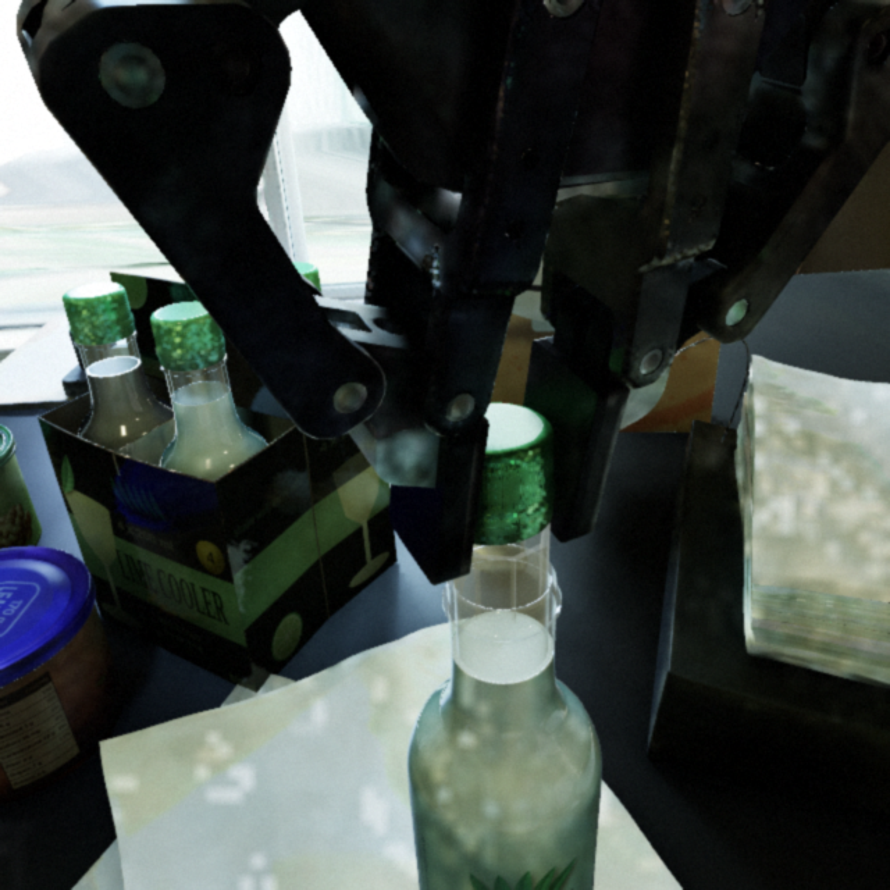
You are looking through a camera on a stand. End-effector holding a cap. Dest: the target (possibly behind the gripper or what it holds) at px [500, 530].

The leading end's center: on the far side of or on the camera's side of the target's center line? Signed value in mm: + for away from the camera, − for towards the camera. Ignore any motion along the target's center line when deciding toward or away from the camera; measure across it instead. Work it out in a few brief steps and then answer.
Leading end at (492, 511), target at (500, 530)
Gap along the axis ≈ 2.1 mm
Pushed straight on, it lands at (492, 520)
Its miss has a component of 10.7 px away from the camera
Scale that way ≈ 2.8 px/mm
Offset = 10.7 / 2.8 = 3.8 mm
So: +3.8

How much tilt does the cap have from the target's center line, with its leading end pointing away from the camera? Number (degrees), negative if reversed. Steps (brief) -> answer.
Leading end at (492, 511)
10 mm back along its center line: (491, 469)
If it were straight, that would be at (491, 470)
The difference has a component of 0.7 px away from the camera
At about 2.57 px/mm, that's 0.7 / 2.57 = 0.3 mm
Its back end leans asin(0.3 / 10) = 2° that way, so its leading end points towards the camera
So: -2

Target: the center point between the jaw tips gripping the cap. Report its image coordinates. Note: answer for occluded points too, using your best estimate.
(491, 530)

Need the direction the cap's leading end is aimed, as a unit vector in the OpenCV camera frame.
[0.05, 0.89, 0.46]

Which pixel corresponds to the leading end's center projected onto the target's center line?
(500, 522)
